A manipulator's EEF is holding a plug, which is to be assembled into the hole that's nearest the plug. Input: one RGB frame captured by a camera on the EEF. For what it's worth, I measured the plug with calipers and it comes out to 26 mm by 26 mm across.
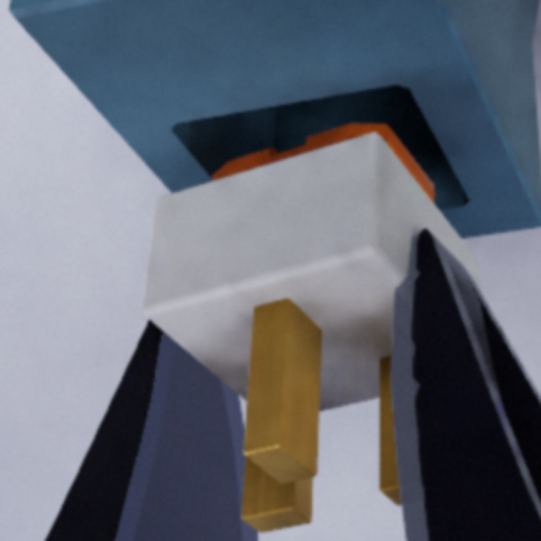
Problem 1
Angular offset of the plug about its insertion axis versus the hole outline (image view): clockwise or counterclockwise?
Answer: counterclockwise
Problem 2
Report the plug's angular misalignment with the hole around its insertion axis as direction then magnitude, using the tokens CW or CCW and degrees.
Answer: CCW 8.3
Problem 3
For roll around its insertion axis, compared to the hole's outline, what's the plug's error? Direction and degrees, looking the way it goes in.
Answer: Counterclockwise 8.3°
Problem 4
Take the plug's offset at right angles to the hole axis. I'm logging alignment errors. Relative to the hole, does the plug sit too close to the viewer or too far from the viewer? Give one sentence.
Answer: It sits too close to the viewer.
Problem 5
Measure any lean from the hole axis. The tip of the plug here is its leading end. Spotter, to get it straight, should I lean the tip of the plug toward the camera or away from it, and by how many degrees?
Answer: Toward the camera, 6.5°
